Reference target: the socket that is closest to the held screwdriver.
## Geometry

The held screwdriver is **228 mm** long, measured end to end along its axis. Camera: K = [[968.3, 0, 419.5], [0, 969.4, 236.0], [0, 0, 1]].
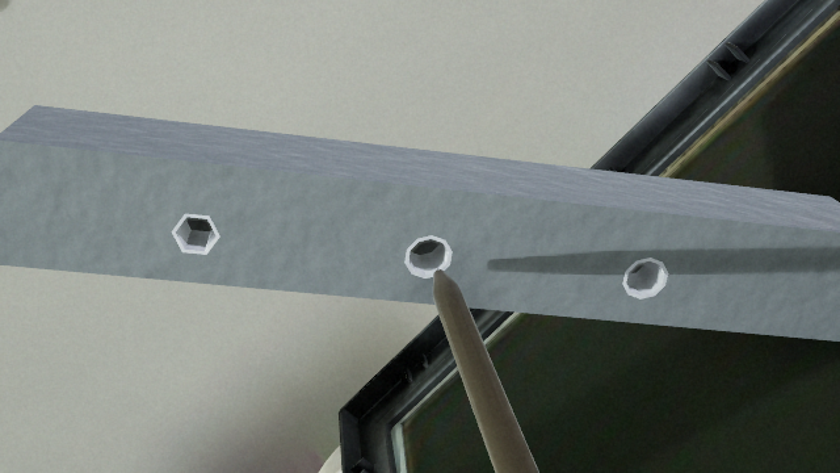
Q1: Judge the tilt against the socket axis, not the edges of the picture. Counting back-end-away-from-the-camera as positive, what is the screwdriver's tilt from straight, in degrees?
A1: 2 degrees
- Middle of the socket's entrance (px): [428, 257]
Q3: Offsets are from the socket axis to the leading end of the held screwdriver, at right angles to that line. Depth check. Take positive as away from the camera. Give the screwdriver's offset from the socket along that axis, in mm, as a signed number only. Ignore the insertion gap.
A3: +2.3
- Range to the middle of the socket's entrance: 19.1 cm
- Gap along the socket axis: 4.8 mm
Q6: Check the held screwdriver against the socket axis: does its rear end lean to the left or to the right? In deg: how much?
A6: Right, 2 degrees
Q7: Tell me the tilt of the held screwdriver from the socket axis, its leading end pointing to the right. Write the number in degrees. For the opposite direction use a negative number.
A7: -2
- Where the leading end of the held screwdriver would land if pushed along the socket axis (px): [436, 265]
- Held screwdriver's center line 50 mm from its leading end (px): [495, 413]
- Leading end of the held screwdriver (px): [439, 274]
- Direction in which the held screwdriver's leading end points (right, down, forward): [-0.15, -0.37, 0.92]
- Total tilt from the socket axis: 3 degrees
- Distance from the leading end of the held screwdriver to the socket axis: 2.4 mm
